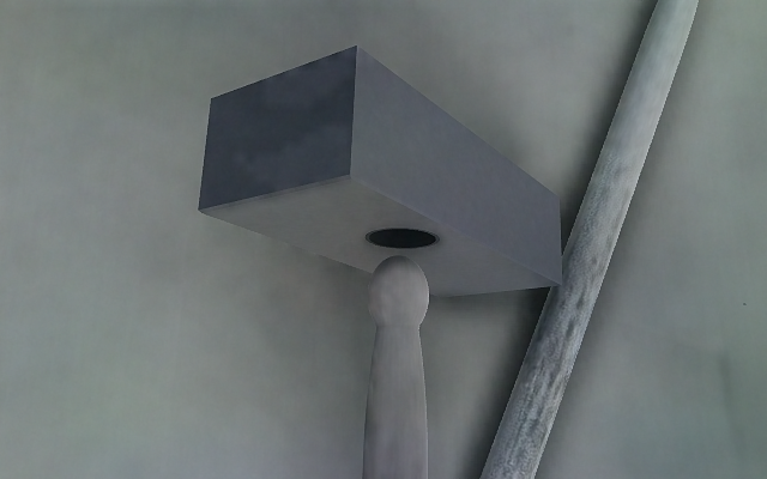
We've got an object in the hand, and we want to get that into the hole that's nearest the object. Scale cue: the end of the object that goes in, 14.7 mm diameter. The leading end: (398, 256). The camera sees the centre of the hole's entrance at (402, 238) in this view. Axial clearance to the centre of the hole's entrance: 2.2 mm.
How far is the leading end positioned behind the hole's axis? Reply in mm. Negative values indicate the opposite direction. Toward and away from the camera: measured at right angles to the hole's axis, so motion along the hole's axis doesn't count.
7.4
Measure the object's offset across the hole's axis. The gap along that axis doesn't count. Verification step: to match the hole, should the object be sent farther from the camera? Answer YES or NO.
NO
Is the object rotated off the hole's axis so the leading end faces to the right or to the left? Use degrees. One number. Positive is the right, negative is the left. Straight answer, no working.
-1
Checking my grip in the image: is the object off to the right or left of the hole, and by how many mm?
Left, 0.7 mm
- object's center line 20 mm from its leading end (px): (397, 338)
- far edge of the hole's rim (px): (401, 247)
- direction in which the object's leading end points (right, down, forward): [0.02, -0.96, 0.27]
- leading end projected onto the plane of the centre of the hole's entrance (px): (399, 247)
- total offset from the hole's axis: 7.4 mm
